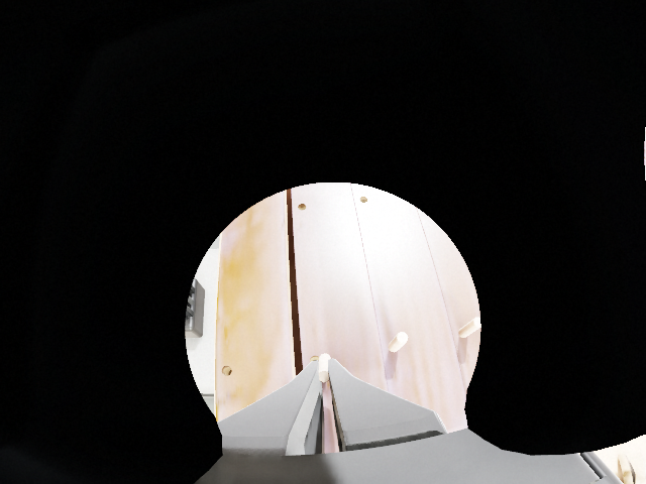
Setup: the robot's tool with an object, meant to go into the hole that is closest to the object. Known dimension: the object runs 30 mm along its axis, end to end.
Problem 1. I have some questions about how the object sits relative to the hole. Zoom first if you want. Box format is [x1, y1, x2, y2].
[260, 300, 370, 410]
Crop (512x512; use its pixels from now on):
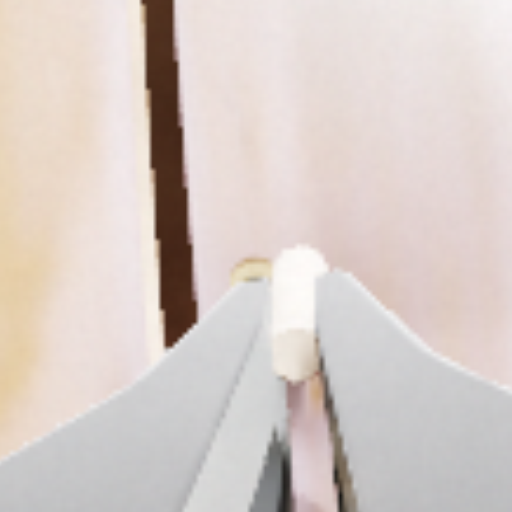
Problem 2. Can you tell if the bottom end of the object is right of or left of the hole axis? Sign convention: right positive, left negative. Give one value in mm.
4.7
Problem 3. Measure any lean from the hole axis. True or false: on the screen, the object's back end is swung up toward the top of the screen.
False
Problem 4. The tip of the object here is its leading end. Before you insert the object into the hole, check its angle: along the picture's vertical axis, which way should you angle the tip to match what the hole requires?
Down
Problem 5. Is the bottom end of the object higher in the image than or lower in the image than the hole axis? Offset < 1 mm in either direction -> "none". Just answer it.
none
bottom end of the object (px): x=300, y=271
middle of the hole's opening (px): x=255, y=280
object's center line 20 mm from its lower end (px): x=297, y=322
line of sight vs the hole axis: 10°
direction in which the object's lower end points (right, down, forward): [0.02, 0.14, 0.99]
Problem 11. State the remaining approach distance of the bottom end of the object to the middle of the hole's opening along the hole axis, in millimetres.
Hard to tell from nearly end-on: probably 0 to 11 mm. A look from the side would help.
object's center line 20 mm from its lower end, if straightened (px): x=302, y=232
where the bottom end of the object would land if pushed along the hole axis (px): x=300, y=277
